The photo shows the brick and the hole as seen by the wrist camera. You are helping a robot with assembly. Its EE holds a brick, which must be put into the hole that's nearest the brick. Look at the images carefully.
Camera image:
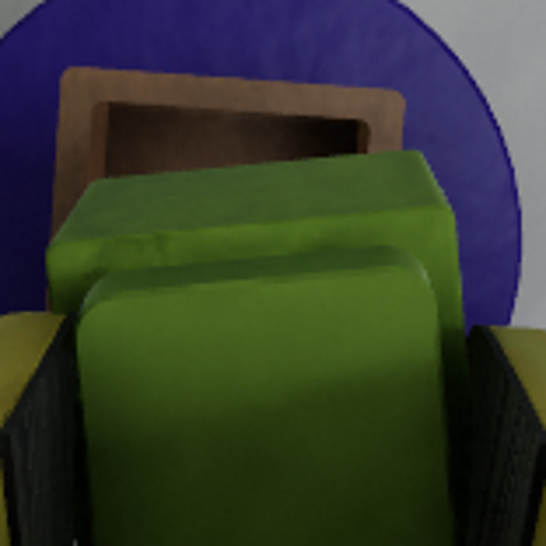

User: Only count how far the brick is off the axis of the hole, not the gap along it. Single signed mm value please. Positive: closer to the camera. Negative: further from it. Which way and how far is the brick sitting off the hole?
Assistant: 2.2

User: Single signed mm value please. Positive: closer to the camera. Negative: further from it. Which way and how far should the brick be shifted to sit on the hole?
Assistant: -2.2

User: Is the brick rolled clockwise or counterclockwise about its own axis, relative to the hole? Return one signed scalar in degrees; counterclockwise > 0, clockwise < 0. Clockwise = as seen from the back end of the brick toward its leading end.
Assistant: +10

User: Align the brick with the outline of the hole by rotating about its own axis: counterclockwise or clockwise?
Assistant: Clockwise

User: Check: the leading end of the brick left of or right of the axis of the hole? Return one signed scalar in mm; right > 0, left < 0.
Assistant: +5.8

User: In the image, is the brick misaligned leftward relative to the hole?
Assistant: No

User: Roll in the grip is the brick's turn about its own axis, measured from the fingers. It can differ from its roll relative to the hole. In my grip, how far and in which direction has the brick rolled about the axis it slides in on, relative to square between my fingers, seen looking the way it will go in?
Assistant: 8° counterclockwise

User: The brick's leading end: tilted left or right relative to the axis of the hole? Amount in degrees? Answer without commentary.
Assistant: 1 degree right

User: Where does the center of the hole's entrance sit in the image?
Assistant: (222, 247)

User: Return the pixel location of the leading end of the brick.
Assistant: (271, 328)

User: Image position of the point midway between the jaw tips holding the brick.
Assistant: (274, 333)

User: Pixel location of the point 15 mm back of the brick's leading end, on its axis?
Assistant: (269, 401)

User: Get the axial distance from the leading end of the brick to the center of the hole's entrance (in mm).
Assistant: 28.7

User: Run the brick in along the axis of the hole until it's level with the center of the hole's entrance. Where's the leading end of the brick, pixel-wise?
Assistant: (271, 232)

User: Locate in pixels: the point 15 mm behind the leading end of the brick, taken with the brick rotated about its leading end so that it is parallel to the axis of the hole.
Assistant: (270, 402)

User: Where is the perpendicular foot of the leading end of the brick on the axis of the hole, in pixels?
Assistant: (208, 346)

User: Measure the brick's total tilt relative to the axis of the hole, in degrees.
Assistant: 1
